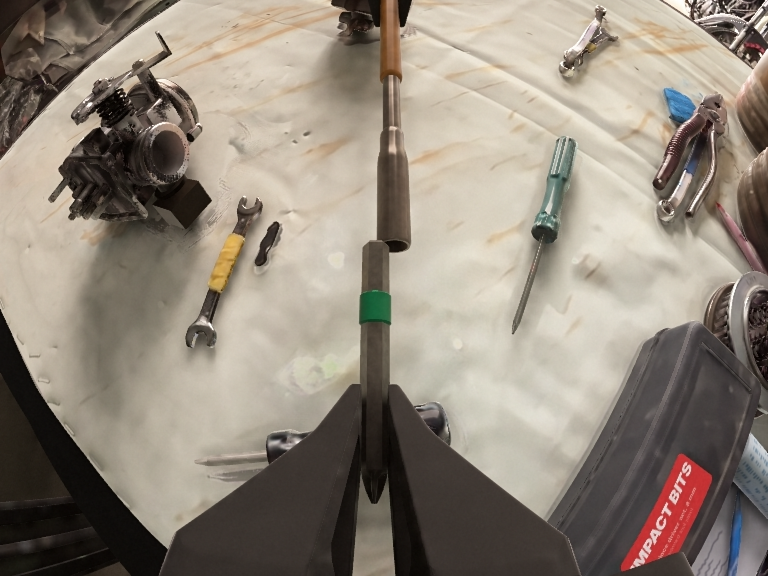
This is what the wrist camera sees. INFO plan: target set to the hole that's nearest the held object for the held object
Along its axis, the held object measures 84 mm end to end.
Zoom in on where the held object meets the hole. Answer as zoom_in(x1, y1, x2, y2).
zoom_in(300, 220, 430, 350)
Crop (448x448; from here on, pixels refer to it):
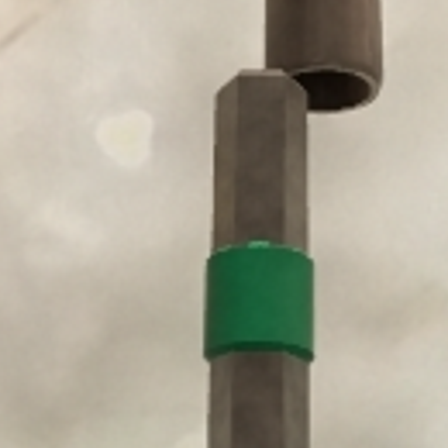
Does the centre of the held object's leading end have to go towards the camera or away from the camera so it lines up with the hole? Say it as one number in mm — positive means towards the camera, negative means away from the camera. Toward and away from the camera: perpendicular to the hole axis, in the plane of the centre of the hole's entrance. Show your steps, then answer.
Leading end at [261, 86], hole at [324, 91]
Gap along the axis ≈ 1.1 mm
Pushed straight in, it lands at [261, 76]
Its miss has a component of 14.7 px towards the camera
Scale that way ≈ 4.28 px/mm
Offset = 14.7 / 4.28 = 3.4 mm
Answer: -3.4
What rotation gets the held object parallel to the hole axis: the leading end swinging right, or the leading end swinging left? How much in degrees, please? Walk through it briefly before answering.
Leading end at [261, 86]
30 mm back along its center line: [258, 378]
If it were straight, that would be at [259, 381]
The difference has a component of 0.8 px left
At about 10.87 px/mm, that's 0.8 / 10.87 = 0.1 mm
Its rear end leans asin(0.1 / 30) = 0° that way
Answer: 0°
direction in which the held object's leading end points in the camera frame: [0.00, -0.93, 0.37]
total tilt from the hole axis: 2°
